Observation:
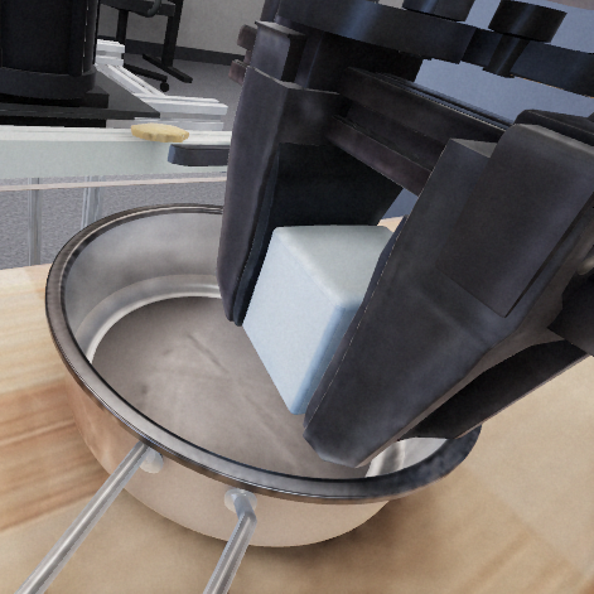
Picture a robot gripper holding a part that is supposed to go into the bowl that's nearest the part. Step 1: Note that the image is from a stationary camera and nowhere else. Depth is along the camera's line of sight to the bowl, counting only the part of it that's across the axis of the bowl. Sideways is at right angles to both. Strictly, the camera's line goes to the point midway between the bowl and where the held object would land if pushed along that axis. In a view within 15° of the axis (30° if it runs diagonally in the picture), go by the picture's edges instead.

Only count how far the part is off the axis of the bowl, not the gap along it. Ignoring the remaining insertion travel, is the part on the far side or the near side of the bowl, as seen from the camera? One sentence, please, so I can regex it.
It is on the near side.
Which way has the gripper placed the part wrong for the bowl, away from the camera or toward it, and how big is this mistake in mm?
Toward the camera, 15.4 mm.
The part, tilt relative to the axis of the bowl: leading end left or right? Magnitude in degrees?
2 degrees right
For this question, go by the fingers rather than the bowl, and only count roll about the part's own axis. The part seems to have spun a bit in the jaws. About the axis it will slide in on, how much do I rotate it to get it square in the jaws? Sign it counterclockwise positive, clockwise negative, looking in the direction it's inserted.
5°
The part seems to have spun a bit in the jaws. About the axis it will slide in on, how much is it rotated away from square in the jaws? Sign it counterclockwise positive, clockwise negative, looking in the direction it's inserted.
-5°
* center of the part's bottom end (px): (320, 360)
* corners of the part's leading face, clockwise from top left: (239, 323), (342, 317), (411, 401), (290, 418)
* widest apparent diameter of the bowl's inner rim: 419 px
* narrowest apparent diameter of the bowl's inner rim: 237 px
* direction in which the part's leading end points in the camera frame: [-0.17, 0.80, 0.57]
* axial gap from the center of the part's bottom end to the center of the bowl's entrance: 2.1 mm
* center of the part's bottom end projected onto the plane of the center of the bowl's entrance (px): (316, 368)
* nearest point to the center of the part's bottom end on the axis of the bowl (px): (268, 292)
